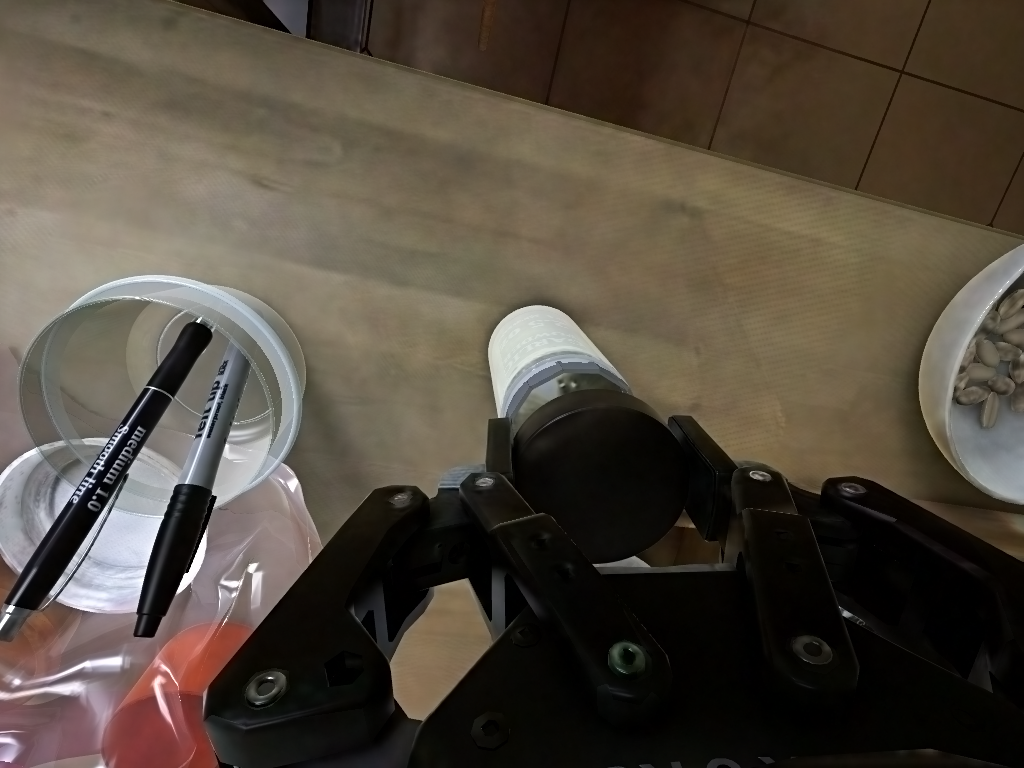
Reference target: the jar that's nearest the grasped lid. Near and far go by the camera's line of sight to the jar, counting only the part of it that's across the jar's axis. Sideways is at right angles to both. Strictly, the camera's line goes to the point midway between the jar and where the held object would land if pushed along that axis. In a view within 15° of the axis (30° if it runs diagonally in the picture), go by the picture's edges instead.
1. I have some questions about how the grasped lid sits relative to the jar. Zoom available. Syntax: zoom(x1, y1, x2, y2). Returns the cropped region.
zoom(510, 300, 760, 550)
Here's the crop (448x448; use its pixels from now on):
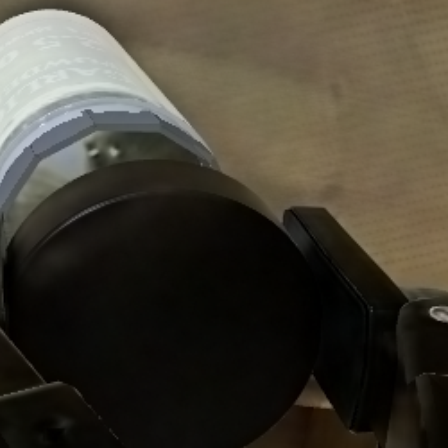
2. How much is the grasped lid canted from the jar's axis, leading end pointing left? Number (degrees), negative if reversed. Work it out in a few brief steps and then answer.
Leading end at [147, 299]
10 mm back along its center line: [158, 329]
If it were straight, that would be at [162, 327]
The difference has a component of 4.6 px left
At about 6.25 px/mm, that's 4.6 / 6.25 = 0.7 mm
Its rear end leans asin(0.7 / 10) = 4° that way, so its leading end points right
Answer: -4
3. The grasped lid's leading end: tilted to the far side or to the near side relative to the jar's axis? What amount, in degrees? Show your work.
If it were straight, the grasped lid would be seen about 30° from end-on
It's seen about 31° from end-on
Its rear end leans 31 - 30 = 1° to the far side, so its leading end points to the near side
Answer: near side, 1°
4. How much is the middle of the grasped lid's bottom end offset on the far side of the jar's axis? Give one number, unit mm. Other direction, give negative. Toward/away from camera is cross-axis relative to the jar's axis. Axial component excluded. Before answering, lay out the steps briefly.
Leading end at [147, 299], jar at [119, 241]
Gap along the axis ≈ 15.6 mm
Pushed straight on, it lands at [126, 261]
Its miss has a component of 20.9 px to the far side
Scale that way ≈ 4.87 px/mm
Offset = 20.9 / 4.87 = 4.3 mm
Answer: +4.3
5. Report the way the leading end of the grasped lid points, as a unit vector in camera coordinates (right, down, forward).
[-0.04, -0.34, 0.94]
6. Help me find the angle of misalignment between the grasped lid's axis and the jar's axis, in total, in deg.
4°
